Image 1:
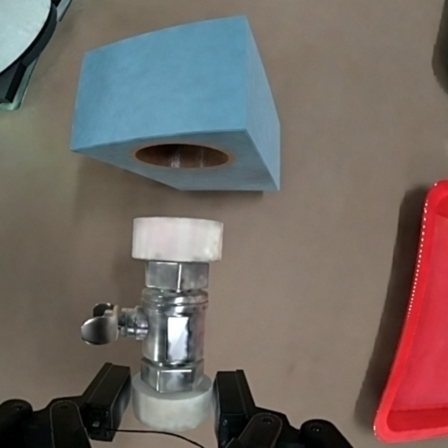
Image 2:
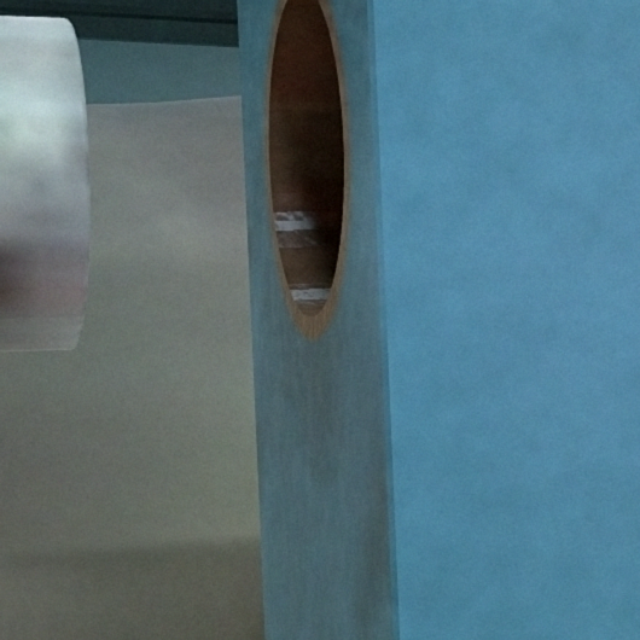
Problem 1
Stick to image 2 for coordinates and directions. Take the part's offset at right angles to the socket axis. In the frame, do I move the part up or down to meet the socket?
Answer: up
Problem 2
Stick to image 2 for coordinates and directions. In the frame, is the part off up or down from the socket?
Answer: down
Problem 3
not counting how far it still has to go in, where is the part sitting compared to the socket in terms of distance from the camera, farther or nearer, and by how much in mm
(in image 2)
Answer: farther, 1.6 mm
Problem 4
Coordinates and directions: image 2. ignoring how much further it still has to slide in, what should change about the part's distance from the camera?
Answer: make it closer
